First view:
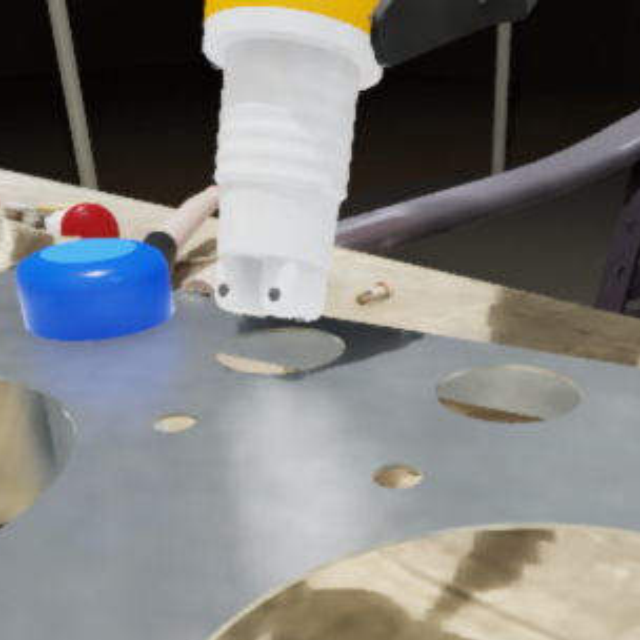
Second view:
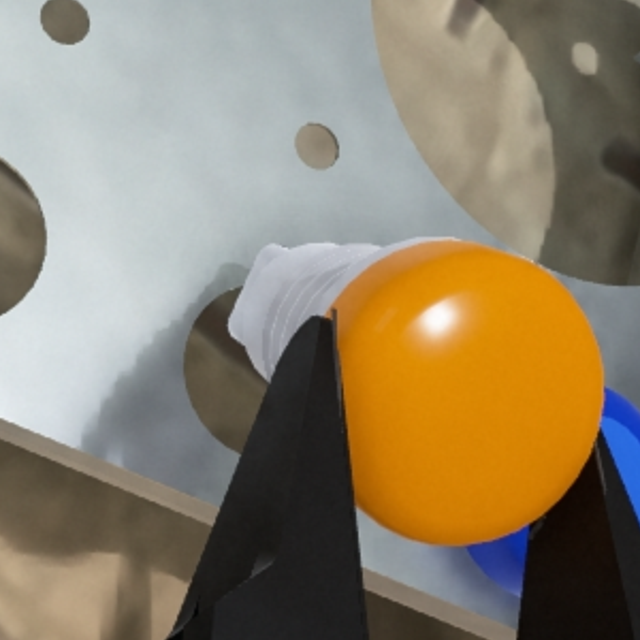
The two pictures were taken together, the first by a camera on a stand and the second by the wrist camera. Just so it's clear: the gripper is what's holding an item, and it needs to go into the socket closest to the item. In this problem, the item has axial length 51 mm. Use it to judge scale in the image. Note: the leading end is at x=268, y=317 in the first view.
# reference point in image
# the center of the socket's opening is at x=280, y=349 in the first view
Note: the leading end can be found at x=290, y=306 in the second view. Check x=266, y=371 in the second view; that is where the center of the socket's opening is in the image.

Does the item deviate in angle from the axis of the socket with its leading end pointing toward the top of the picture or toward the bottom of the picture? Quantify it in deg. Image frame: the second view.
up, 18°

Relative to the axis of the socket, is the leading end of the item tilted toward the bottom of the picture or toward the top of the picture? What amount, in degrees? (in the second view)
up, 18°

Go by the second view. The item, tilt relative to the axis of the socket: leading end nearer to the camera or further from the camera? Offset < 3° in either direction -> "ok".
further

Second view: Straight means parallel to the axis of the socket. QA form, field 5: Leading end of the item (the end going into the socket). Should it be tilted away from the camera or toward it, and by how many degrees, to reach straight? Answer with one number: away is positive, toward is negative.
-14°

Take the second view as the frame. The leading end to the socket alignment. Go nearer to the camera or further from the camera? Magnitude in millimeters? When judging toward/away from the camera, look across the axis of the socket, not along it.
nearer, 2.4 mm

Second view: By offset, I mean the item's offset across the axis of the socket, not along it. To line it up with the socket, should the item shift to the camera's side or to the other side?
the camera's side
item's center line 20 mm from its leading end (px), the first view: x=281, y=186
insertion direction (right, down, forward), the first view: [0.03, 0.86, 0.51]
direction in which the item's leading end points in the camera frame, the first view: [-0.12, 0.98, 0.16]
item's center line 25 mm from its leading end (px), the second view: x=373, y=350
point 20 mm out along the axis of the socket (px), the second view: x=343, y=340
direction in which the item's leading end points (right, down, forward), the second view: [-0.31, -0.15, 0.94]
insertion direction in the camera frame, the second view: [-0.41, 0.23, 0.88]
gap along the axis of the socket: 7.7 mm
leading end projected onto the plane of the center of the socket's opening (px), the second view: x=263, y=318
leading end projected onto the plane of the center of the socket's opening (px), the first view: x=272, y=363

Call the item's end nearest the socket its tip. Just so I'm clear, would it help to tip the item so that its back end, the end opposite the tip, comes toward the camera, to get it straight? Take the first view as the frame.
Yes

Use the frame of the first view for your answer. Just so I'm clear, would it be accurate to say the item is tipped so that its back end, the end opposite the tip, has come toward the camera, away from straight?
No

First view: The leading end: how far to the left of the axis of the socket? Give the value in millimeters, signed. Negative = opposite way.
1.6

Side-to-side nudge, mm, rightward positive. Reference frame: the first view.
1.6 mm
